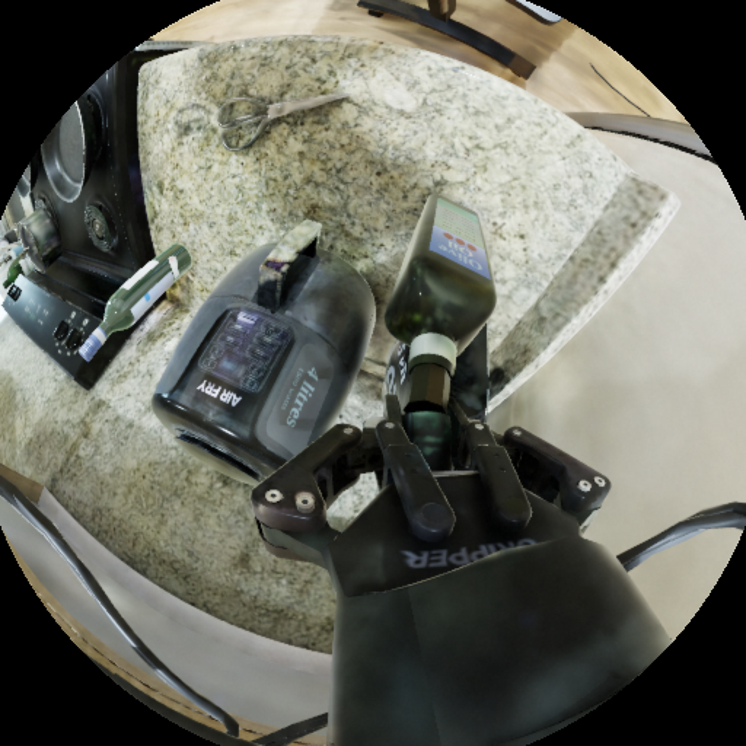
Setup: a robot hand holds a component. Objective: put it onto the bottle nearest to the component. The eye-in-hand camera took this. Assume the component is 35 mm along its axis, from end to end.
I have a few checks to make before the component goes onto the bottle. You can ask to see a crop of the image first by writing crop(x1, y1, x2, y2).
crop(330, 370, 480, 520)
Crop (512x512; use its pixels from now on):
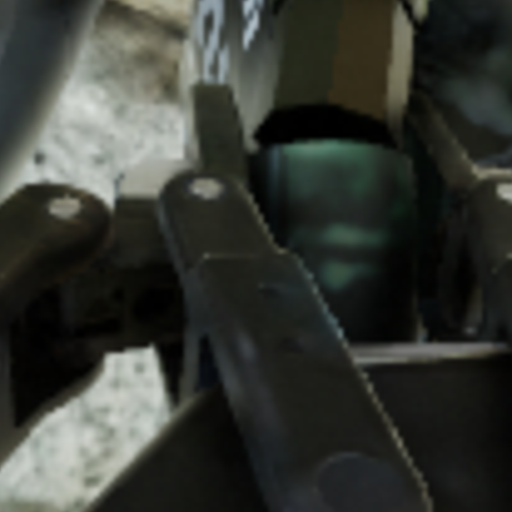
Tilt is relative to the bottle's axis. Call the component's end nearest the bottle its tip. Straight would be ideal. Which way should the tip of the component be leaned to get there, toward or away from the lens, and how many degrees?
Away from the lens, 14°
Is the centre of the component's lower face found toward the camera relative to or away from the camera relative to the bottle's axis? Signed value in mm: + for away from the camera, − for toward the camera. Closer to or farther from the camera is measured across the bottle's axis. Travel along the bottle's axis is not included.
0.2
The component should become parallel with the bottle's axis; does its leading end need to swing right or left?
right
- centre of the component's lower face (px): (320, 169)
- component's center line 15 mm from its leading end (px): (321, 259)
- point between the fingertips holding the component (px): (303, 135)
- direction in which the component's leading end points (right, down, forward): [0.04, -0.90, 0.44]
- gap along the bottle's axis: 4.8 mm
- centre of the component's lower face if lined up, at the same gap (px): (322, 169)
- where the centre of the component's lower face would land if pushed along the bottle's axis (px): (324, 145)
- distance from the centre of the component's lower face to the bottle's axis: 0.4 mm
